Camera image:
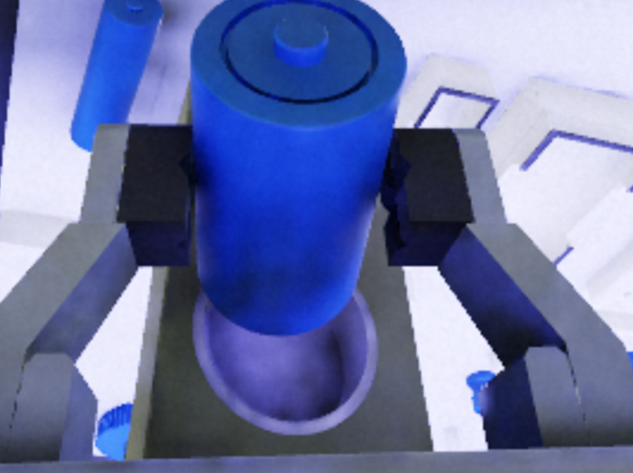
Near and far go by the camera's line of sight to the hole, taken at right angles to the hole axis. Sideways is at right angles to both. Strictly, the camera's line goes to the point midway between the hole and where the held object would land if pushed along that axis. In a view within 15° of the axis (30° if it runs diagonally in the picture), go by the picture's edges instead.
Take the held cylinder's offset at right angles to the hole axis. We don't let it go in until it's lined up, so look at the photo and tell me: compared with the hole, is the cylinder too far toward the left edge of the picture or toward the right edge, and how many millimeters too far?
Toward the left edge, 8 mm
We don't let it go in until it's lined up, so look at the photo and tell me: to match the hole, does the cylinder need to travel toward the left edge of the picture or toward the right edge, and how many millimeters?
Toward the right edge, 8 mm
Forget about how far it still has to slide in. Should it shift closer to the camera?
Yes
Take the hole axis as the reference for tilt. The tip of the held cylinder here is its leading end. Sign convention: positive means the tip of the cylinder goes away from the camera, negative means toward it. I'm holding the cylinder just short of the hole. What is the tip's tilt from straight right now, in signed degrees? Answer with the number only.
5.6
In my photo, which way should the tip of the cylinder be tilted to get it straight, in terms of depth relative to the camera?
Toward the camera
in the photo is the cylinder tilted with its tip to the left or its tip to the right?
right
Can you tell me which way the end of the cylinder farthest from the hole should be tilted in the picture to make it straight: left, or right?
Right
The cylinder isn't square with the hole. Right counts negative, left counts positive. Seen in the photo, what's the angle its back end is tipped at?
11.4°
